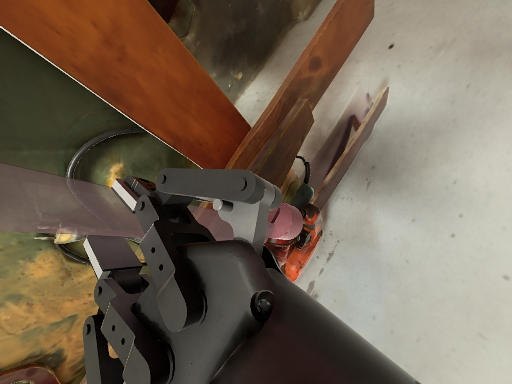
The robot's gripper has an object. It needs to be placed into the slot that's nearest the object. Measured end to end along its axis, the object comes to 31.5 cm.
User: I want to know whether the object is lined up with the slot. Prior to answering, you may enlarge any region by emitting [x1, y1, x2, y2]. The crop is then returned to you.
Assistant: [200, 190, 300, 290]
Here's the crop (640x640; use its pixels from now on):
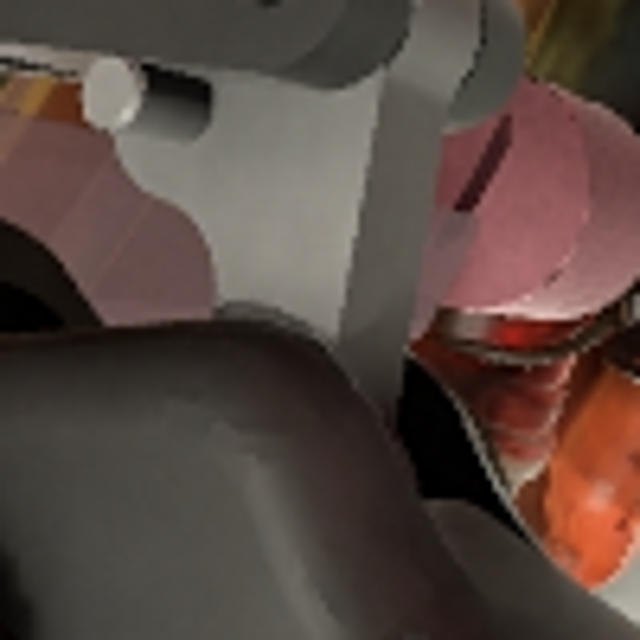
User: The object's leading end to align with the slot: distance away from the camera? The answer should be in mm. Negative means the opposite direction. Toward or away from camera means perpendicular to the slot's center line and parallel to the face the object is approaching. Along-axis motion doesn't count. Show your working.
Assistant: Leading end at (449, 280), slot at (477, 185)
Gap along the axis ≈ 0.8 mm
Pushed straight in, it lands at (451, 280)
Its miss has a component of 9.3 px away from the camera
Scale that way ≈ 3.58 px/mm
Offset = 9.3 / 3.58 = 2.6 mm
So: -2.6
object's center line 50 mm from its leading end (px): (337, 265)
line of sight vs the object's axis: 29 degrees
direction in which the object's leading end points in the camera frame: [0.54, 0.23, 0.81]
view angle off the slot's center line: 29 degrees
